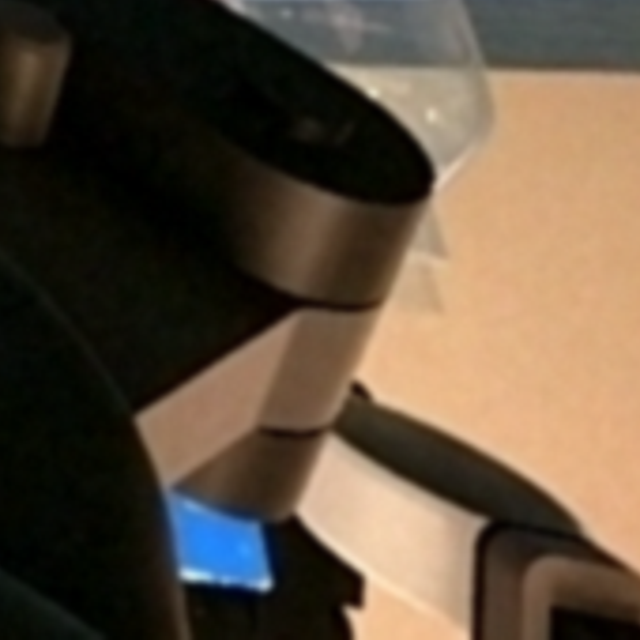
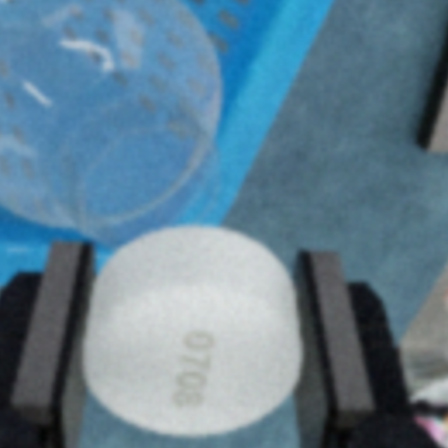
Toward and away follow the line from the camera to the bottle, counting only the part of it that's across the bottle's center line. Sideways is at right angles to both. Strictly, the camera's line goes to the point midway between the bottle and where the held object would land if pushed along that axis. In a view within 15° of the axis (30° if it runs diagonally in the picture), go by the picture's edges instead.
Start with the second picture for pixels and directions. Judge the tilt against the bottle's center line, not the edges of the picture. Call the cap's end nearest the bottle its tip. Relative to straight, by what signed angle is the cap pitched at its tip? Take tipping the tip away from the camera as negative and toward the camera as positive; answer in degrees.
-10°

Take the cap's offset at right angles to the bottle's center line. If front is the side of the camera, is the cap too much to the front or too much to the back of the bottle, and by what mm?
Too much to the back, 9.5 mm.

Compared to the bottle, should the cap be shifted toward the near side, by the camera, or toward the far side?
Toward the near side, 9.5 mm.

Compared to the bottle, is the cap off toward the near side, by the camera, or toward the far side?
Toward the far side, 9.5 mm.

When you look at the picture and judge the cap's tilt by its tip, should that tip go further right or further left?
The tip should go further left.

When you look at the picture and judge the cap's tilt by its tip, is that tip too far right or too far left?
The tip is too far right.

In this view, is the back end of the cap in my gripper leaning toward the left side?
Yes
